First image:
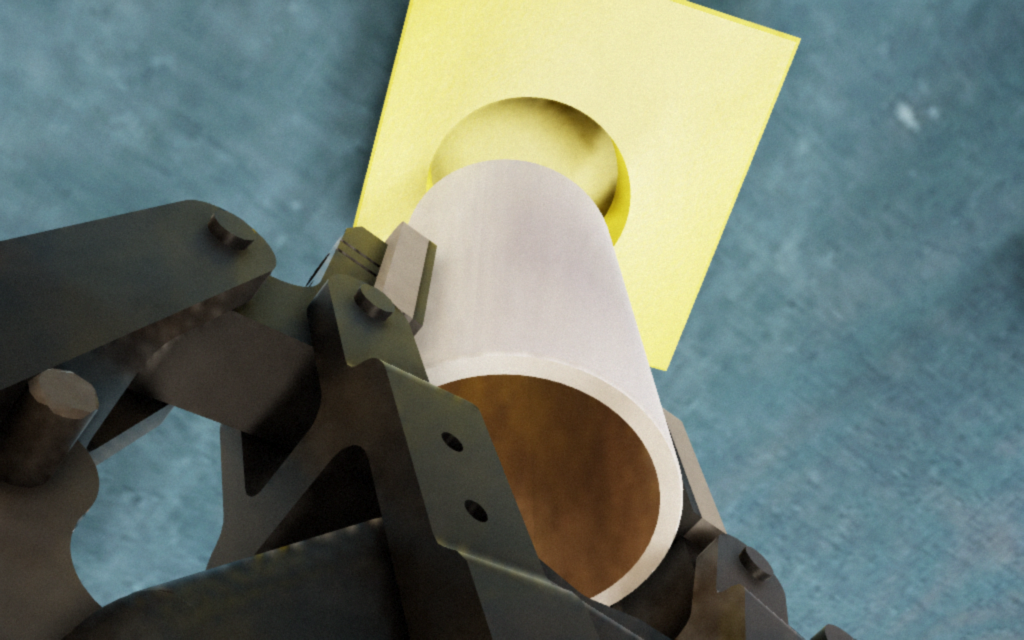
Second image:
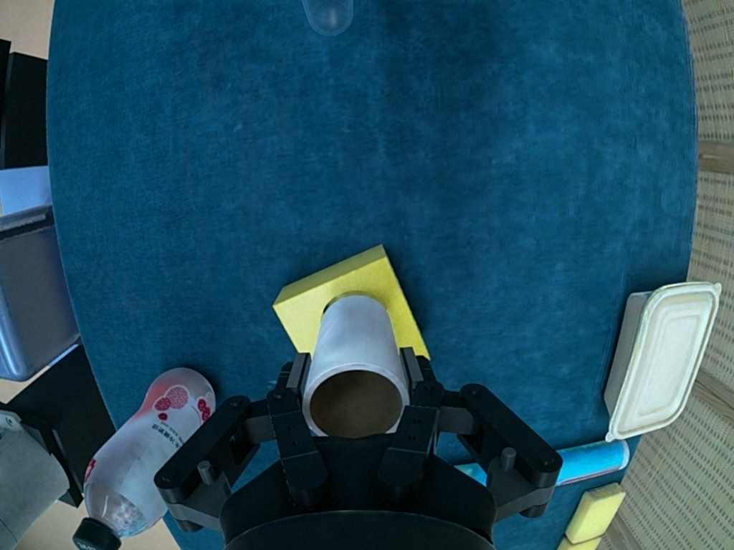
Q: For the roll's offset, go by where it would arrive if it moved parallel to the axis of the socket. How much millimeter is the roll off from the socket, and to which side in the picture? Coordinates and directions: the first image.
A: 7 mm to the left

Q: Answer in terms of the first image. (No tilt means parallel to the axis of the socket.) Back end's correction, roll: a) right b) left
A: a

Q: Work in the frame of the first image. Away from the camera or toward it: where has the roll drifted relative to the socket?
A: Away from it

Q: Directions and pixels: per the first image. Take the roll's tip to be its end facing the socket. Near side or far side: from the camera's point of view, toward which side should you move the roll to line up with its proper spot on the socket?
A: Near side

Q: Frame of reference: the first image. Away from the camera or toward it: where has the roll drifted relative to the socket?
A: Away from it

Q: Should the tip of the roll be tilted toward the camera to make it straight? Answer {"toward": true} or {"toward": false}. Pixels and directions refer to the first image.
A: {"toward": false}

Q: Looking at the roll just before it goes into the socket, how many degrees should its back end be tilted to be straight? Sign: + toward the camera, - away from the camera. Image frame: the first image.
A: +2°

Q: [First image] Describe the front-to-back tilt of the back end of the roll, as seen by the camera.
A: Leaning away from the camera
